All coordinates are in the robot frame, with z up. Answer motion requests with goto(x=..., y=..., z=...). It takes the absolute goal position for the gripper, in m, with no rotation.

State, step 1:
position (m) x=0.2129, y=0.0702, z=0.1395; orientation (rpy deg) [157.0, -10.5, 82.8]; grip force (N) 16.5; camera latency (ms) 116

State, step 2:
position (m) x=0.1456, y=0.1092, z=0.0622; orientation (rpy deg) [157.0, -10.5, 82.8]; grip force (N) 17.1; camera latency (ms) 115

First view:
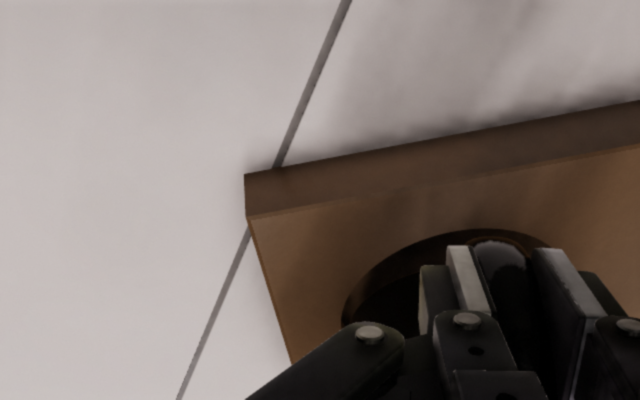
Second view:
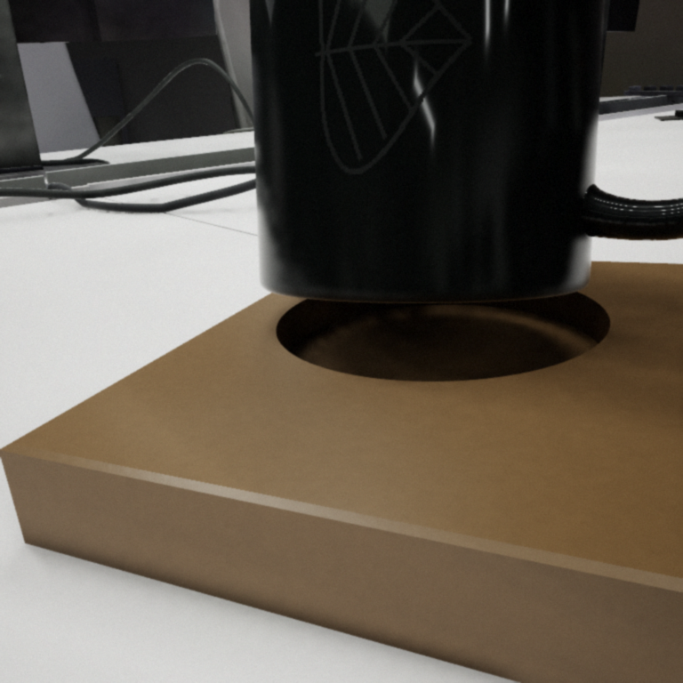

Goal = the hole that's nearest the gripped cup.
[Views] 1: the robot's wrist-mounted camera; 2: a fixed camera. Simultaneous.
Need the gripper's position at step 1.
x=0.2129, y=0.0702, z=0.1395
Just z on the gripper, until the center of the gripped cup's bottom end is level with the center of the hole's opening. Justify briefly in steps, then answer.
Now at x=0.1456, y=0.1092, z=0.0622
Move by x=0.0000, y=0.0000, z=-0.0080
x: 0.1456 + 0.0000 = 0.1456
y: 0.1092 + 0.0000 = 0.1092
z: 0.0622 - 0.0080 = 0.0542
Answer: goto(x=0.1456, y=0.1092, z=0.0542)
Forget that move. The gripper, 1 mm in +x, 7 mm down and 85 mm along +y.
goto(x=0.1466, y=0.1942, z=0.0552)
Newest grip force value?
17.1 N
